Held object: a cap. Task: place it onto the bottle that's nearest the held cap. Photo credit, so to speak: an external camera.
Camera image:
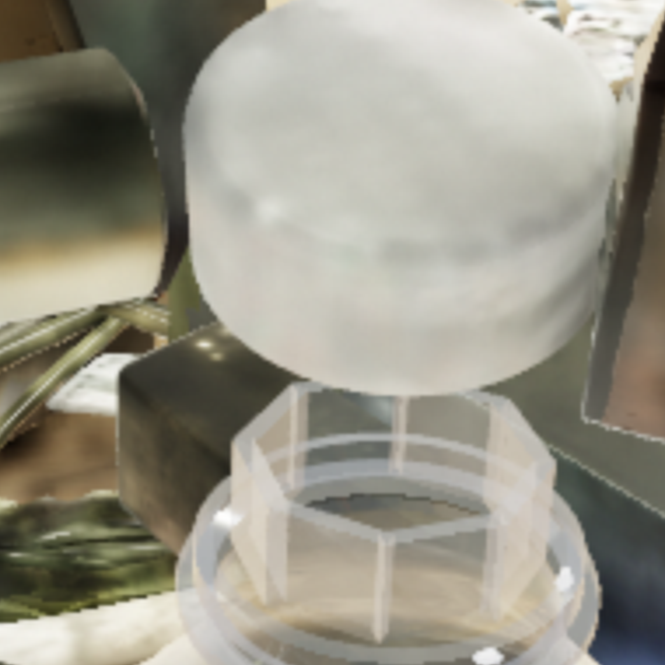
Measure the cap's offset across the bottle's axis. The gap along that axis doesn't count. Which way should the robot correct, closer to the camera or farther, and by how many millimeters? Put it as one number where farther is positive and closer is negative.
+2.9 mm
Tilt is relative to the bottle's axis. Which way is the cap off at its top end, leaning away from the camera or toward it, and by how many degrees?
Toward the camera, 16°
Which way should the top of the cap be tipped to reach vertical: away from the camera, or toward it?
away
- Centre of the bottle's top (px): (395, 451)
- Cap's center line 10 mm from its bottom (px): (412, 117)
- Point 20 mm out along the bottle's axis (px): (413, 186)
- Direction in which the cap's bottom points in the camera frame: [-0.11, 0.72, 0.68]
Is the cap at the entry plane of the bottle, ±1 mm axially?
No
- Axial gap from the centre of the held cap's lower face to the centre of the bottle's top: 17.7 mm
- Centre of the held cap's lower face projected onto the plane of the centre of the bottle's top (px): (387, 474)
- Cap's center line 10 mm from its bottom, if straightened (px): (411, 92)
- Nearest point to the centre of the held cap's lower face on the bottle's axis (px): (411, 219)
